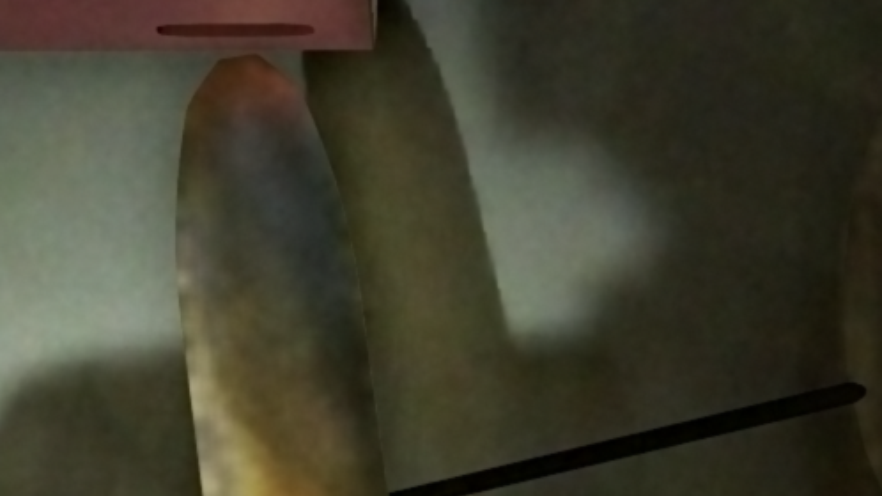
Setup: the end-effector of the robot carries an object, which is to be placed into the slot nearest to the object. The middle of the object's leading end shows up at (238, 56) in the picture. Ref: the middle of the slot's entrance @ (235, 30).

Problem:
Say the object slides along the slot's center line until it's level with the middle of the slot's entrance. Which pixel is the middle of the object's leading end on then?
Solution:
(239, 47)
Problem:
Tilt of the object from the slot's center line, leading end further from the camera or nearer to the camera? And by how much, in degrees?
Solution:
nearer, 11°
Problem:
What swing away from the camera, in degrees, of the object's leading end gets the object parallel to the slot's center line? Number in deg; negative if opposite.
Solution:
11
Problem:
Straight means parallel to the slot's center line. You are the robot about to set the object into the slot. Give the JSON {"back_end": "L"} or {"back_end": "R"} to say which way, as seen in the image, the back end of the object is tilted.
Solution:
{"back_end": "R"}
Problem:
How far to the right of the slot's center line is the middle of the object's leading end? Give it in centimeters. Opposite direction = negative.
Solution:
0.06
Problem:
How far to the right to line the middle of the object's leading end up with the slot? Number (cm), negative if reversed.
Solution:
-0.06
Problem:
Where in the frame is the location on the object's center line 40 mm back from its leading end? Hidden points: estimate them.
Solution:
(285, 450)
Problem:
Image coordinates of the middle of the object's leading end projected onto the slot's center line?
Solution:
(234, 39)
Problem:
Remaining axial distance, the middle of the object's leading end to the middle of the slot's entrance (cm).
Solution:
0.11 cm
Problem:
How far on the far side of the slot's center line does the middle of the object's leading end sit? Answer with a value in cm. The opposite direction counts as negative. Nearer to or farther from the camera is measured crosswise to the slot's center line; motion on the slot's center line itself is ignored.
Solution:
0.31
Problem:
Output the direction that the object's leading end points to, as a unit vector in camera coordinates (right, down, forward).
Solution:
[-0.12, -0.99, 0.12]
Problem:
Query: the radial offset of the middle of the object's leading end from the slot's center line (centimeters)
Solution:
0.31 cm
